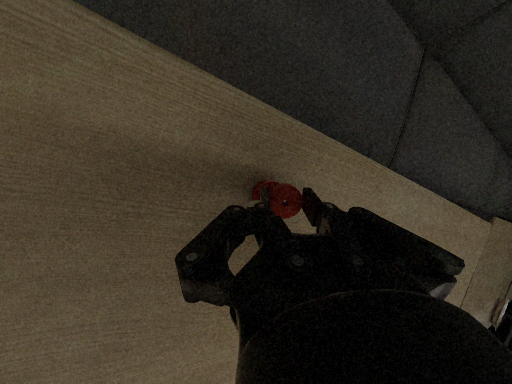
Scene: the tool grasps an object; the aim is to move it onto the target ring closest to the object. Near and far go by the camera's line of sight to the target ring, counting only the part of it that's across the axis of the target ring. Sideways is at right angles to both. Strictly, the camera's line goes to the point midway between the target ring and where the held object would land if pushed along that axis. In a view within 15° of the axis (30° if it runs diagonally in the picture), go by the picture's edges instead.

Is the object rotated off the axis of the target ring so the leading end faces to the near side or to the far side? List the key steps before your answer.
Leading end at (283, 199)
10 mm back along its center line: (285, 203)
If it were straight, that would be at (288, 201)
The difference has a component of 2.4 px to the near side
At about 0.79 px/mm, that's 2.4 / 0.79 = 3.0 mm
Its rear end leans asin(3.0 / 10) = 17° that way, so its leading end points to the far side
Answer: far side
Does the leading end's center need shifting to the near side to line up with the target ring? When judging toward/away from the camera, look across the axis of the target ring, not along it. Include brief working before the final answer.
Leading end at (283, 199), target ring at (272, 197)
Gap along the axis ≈ 17.9 mm
Pushed straight on, it lands at (274, 195)
Its miss has a component of 1.6 px to the far side
Scale that way ≈ 0.73 px/mm
Offset = 1.6 / 0.73 = 2.2 mm
Answer: yes
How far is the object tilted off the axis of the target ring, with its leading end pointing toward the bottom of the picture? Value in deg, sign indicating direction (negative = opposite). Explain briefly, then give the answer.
Leading end at (283, 199)
10 mm back along its center line: (285, 203)
If it were straight, that would be at (288, 201)
The difference has a component of 2.9 px toward the bottom of the picture
At about 1.0 px/mm, that's 2.9 / 1.0 = 2.9 mm
Its rear end leans asin(2.9 / 10) = 17° that way, so its leading end points toward the top of the picture
Answer: -17
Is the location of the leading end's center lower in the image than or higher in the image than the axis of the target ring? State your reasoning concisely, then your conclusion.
Leading end at (283, 199), target ring at (272, 197)
Gap along the axis ≈ 17.9 mm
Pushed straight on, it lands at (274, 195)
Its miss has a component of 2.2 px toward the top of the picture
Scale that way ≈ 0.87 px/mm
Offset = 2.2 / 0.87 = 2.5 mm
Answer: higher
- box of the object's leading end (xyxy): [266, 183, 300, 214]
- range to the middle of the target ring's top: 19.2 cm
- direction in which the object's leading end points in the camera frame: [-0.03, -0.34, 0.94]
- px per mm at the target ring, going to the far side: 0.7
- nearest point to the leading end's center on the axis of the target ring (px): (280, 201)
